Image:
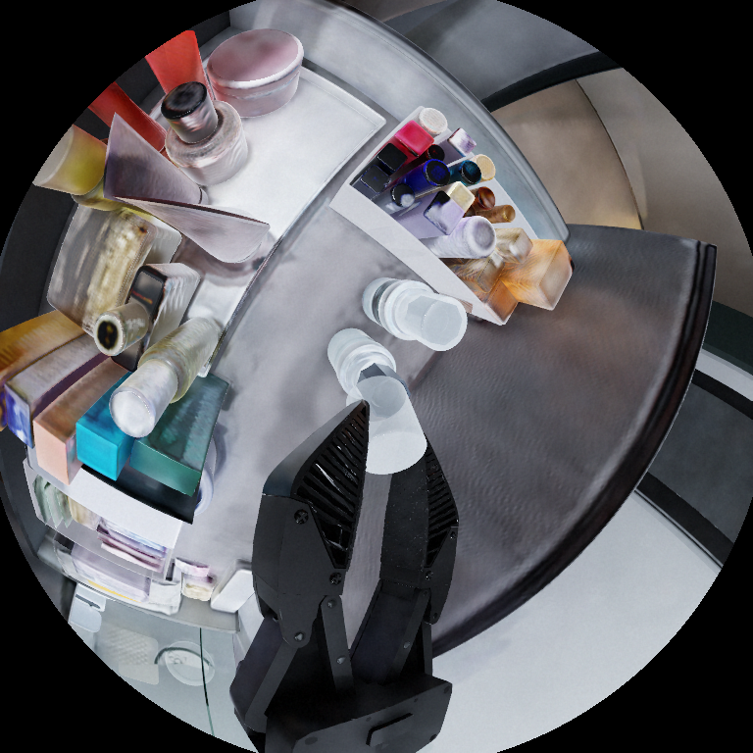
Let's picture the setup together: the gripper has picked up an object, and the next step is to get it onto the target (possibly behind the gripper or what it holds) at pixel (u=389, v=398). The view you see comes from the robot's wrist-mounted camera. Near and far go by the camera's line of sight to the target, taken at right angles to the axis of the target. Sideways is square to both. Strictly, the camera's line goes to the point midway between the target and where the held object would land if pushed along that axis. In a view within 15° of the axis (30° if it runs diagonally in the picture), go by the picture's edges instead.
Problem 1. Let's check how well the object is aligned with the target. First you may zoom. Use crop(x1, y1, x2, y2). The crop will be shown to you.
crop(310, 320, 440, 450)
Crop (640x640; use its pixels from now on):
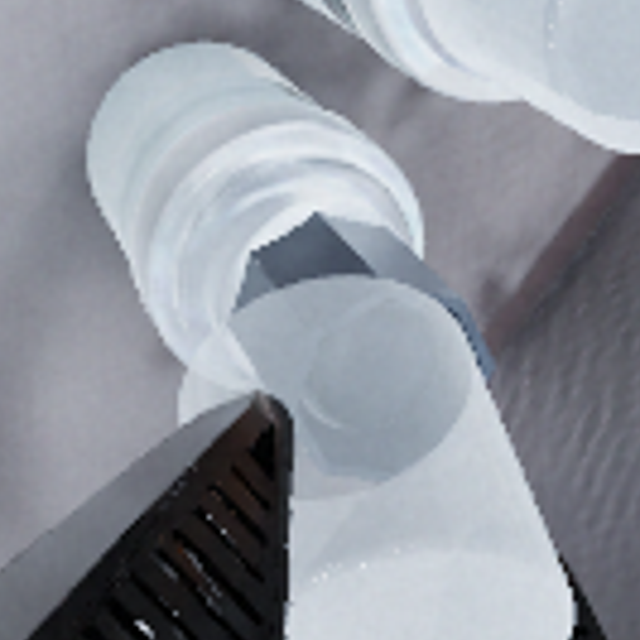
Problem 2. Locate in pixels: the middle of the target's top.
(391, 388)
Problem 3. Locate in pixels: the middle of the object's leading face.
(328, 396)
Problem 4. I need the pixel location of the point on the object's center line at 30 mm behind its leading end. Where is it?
(390, 615)
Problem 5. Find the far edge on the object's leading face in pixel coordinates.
(397, 476)
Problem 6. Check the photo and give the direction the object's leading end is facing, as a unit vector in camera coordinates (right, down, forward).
[-0.19, -0.60, 0.78]
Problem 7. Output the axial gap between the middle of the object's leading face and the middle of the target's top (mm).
9.5 mm
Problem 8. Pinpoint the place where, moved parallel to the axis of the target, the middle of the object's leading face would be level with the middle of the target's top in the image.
(299, 357)
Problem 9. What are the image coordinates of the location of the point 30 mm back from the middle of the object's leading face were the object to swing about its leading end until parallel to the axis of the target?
(440, 551)
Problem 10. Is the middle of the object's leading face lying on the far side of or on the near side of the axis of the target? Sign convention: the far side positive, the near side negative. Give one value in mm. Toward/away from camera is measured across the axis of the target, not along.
-11.1
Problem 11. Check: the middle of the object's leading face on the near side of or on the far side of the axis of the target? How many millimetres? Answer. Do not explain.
near side, 11.1 mm
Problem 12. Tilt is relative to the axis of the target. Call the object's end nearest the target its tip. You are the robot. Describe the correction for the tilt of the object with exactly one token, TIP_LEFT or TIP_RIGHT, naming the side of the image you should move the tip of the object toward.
TIP_LEFT
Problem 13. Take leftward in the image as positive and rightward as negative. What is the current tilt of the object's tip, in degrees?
-14°
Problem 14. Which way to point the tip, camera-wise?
Away from the camera.
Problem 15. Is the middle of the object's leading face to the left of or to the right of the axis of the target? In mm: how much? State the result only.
left, 6.1 mm
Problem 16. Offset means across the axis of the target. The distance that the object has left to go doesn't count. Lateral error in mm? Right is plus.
-6.1 mm
